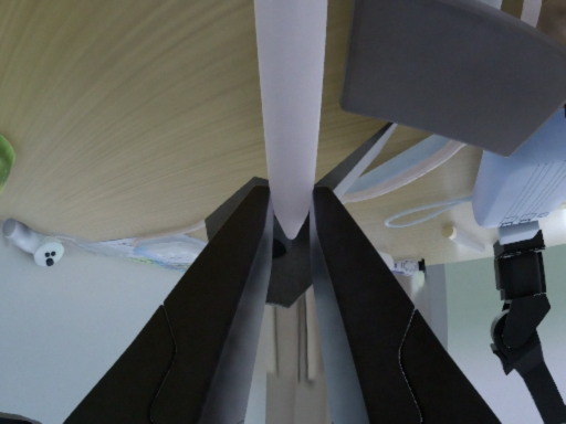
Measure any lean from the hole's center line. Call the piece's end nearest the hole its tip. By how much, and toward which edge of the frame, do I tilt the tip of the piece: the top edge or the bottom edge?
16° toward the top edge
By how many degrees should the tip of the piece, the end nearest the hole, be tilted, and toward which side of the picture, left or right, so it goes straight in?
4° to the left
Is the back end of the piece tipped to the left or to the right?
left
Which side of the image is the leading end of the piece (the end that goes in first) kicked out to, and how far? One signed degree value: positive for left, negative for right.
-4°
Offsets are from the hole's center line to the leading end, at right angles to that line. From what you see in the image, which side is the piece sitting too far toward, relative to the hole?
The right
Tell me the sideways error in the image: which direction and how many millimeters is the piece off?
Right, 5.7 mm
